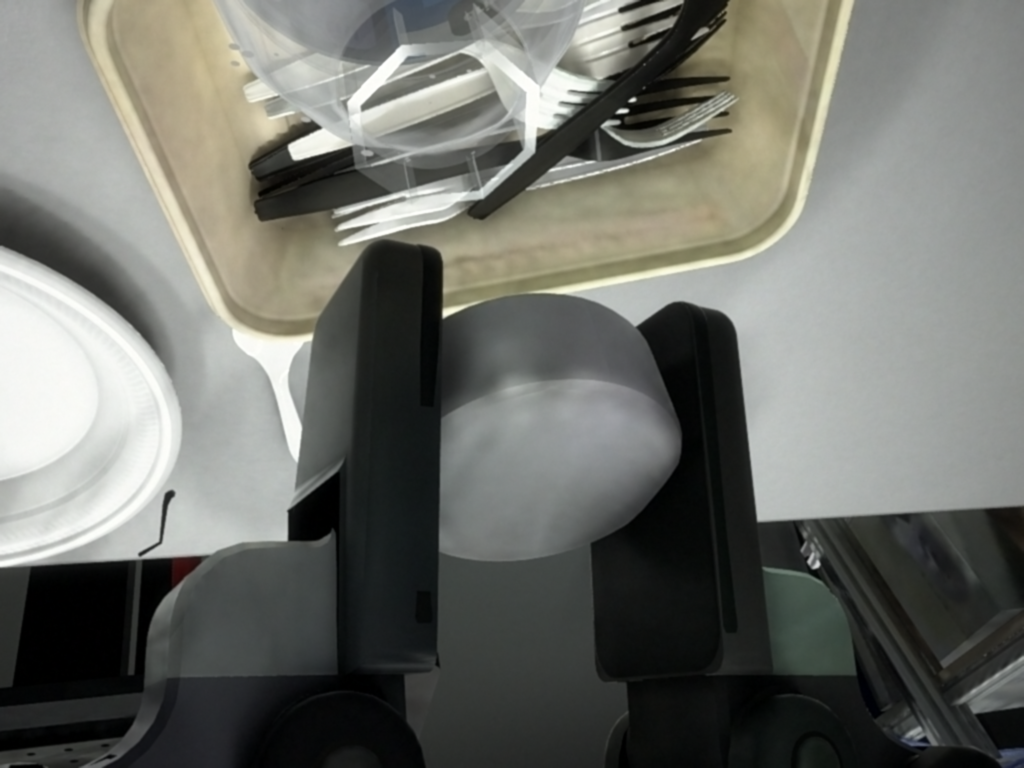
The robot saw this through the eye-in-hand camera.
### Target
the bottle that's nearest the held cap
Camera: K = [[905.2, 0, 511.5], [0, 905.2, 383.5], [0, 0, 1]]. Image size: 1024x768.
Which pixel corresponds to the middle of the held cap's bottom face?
[516, 392]

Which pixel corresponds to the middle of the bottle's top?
[445, 128]

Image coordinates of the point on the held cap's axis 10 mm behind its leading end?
[534, 467]

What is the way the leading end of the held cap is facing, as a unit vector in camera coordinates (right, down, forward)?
[-0.18, -0.73, 0.66]

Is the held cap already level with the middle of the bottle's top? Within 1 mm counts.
No

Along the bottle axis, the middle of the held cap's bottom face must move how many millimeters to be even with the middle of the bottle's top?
34 mm

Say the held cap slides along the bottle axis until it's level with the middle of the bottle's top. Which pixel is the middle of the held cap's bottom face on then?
[465, 191]

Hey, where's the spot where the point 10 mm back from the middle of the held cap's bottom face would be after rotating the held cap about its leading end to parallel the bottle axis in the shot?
[535, 470]

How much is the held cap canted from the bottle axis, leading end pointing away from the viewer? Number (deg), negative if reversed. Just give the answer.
3

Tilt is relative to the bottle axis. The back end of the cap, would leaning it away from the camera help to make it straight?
Yes

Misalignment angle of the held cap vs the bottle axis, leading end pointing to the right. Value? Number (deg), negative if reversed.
0

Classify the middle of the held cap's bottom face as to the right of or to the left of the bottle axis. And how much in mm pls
1 mm right

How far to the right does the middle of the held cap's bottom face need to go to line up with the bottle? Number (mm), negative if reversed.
-1

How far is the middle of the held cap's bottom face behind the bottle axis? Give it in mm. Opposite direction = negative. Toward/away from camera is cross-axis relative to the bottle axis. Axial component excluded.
10

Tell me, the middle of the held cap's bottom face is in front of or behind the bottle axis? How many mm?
10 mm behind
